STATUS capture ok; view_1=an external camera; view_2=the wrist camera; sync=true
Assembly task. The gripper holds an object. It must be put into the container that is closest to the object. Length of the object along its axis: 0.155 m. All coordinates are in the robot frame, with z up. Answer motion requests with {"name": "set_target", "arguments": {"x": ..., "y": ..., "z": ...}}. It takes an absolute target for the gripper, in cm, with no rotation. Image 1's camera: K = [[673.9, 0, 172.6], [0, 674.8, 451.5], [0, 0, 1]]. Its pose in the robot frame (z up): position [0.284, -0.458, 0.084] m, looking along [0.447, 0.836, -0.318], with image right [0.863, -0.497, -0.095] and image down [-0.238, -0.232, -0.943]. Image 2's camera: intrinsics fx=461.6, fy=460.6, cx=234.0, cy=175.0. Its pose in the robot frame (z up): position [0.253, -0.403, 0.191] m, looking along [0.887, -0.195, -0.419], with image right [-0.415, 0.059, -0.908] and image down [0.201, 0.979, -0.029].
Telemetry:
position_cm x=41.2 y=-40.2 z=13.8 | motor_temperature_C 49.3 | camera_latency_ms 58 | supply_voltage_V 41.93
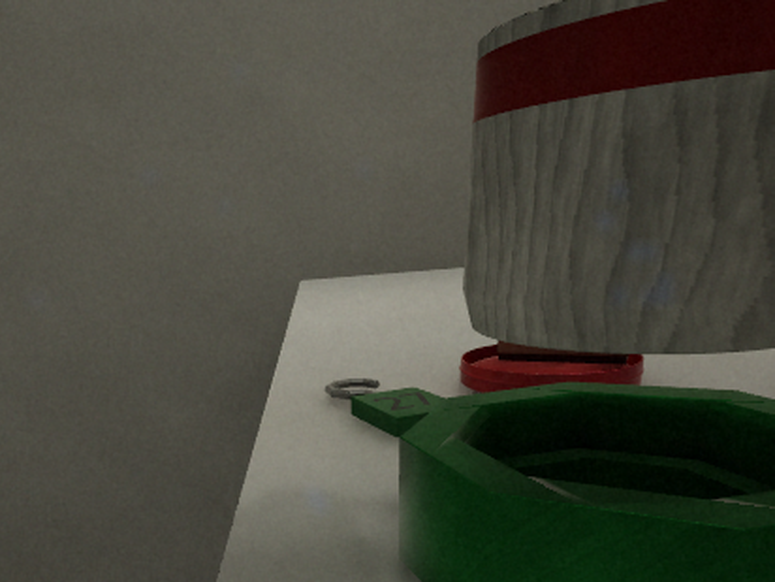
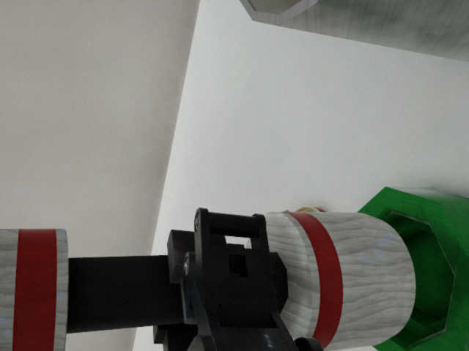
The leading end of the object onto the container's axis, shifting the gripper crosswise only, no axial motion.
{"name": "set_target", "arguments": {"x": 42.0, "y": -40.1, "z": 13.8}}
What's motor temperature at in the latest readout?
49.3 C
